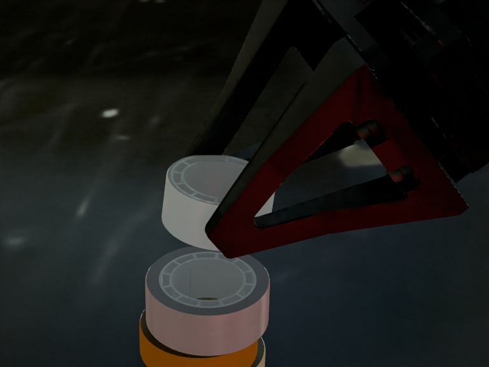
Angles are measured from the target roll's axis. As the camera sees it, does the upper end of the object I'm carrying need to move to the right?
No

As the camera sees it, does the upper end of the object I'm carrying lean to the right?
Yes

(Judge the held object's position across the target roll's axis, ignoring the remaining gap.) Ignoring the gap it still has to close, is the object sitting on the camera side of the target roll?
Yes

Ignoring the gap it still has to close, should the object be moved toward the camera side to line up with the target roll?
No

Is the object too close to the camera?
Yes.

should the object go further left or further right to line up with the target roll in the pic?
further left

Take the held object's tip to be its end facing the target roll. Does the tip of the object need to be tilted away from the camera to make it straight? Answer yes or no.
yes

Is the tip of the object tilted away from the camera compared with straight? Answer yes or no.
no
